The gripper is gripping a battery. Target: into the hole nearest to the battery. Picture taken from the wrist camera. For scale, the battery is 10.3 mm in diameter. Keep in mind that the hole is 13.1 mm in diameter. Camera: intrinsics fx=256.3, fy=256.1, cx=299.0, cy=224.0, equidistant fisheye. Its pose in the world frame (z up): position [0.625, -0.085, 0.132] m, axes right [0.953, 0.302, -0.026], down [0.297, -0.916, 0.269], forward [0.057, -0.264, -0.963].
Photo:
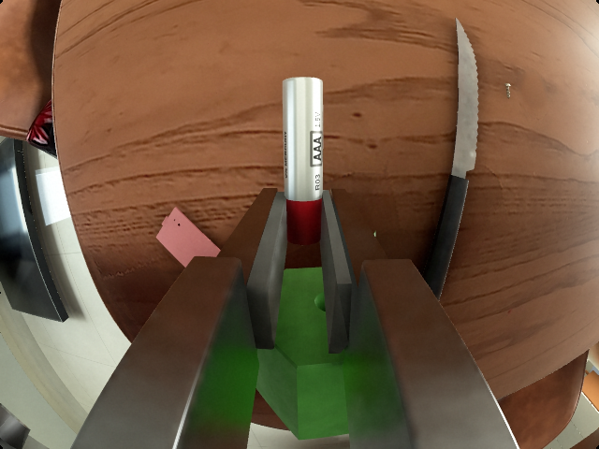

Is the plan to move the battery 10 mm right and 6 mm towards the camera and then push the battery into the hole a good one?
No. Swing the battery's tail end 5 degrees away from the camera, pivoting on its leading end. Then make that move, and guide it straight in.
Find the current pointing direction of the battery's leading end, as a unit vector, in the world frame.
[0.31, -0.95, -0.08]
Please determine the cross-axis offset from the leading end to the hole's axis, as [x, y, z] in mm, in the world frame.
[9.3, 3.0, 6.8]
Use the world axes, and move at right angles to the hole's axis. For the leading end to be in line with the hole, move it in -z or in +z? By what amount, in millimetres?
7 mm +z
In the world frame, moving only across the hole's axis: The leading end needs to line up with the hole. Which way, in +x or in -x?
+x
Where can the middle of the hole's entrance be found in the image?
(337, 301)
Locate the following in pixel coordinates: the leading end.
(303, 241)
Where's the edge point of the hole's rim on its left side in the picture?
(314, 300)
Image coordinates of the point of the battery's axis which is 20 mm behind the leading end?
(303, 172)
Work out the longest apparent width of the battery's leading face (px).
35
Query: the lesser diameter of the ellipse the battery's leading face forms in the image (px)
15
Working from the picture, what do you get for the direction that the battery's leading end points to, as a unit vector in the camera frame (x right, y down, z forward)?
[0.01, 0.94, 0.35]
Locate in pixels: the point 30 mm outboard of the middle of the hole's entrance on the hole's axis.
(342, 196)
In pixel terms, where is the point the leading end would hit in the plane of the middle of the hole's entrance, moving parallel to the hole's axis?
(303, 289)
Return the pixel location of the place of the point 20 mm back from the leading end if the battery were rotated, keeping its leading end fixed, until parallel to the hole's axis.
(303, 171)
